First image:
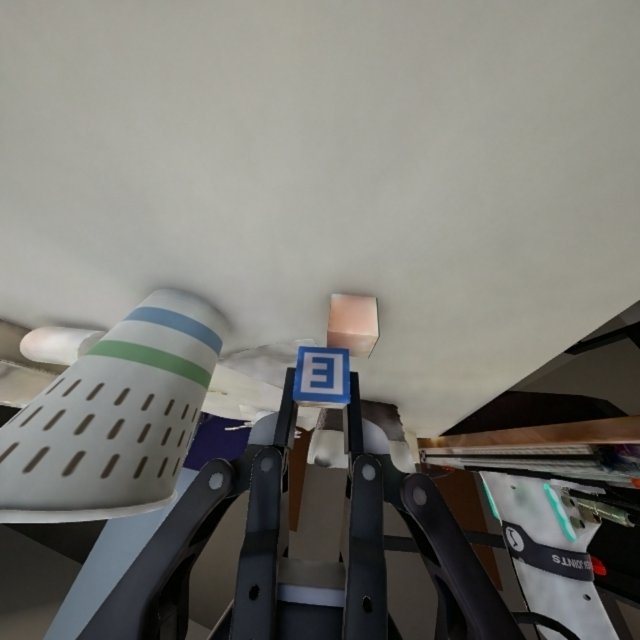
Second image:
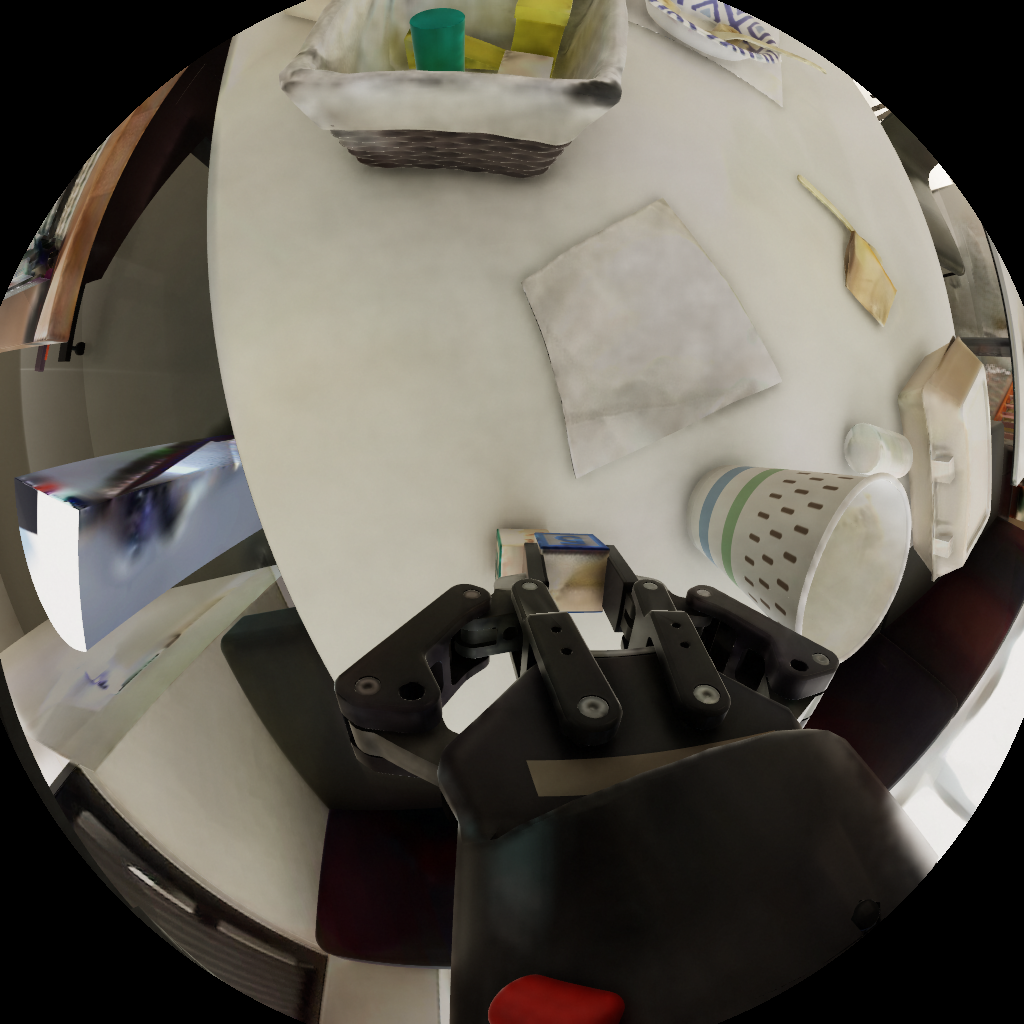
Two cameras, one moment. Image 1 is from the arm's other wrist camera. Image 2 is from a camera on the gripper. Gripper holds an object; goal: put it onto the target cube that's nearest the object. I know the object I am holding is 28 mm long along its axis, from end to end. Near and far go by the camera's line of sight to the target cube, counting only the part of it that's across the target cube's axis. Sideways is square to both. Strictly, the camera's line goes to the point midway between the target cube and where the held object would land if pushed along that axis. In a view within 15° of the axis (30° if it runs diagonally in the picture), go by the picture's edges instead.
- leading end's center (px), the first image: (323, 355)
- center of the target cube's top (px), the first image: (350, 346)
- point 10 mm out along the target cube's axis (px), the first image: (349, 361)
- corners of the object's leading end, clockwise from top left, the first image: (298, 345), (349, 348), (344, 363), (302, 361)
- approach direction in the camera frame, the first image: [0.12, -0.81, 0.58]
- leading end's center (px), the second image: (562, 562)
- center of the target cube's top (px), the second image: (528, 573)
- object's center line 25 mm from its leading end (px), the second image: (571, 578)
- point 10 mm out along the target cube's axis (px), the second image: (530, 582)
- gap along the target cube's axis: 4.3 mm
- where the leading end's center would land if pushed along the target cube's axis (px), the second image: (560, 558)
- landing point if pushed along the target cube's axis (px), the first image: (324, 349)

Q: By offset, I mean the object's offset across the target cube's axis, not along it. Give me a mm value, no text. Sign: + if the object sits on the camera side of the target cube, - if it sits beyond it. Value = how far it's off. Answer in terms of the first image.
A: -7.1

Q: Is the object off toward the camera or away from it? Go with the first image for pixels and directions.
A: away

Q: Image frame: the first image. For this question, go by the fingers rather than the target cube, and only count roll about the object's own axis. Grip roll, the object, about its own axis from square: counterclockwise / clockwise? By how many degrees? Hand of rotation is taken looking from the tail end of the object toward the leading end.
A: 0 deg

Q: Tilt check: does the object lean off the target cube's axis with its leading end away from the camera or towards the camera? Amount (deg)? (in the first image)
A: towards, 6 deg

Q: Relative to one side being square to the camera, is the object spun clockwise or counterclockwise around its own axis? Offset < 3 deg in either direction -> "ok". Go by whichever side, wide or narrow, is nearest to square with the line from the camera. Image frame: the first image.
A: ok

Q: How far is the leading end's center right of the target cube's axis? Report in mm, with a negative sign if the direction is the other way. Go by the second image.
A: 17.2

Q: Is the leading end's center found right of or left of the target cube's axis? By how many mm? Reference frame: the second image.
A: right, 17.2 mm

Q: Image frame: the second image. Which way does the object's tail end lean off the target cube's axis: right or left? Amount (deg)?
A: left, 1 deg
